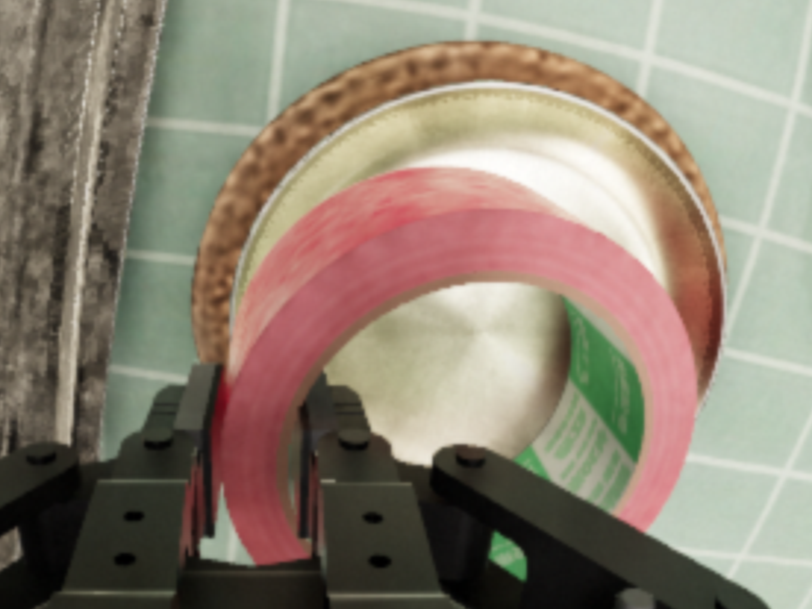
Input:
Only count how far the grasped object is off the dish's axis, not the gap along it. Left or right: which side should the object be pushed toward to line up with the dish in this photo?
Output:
right

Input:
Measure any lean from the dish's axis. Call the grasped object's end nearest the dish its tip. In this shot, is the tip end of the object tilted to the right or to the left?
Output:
It's tilted to the left.
